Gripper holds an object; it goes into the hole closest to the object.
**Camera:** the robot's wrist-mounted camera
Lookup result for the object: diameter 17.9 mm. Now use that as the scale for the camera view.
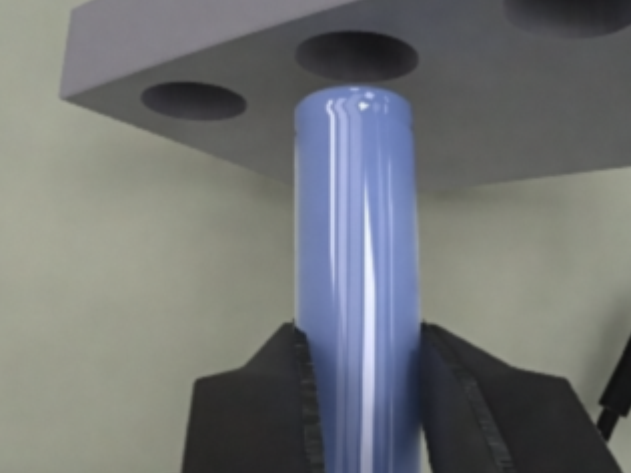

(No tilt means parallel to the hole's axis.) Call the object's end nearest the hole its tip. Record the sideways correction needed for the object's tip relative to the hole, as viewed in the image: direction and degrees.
Right, 4°

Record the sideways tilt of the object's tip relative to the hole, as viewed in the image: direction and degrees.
Left, 4°
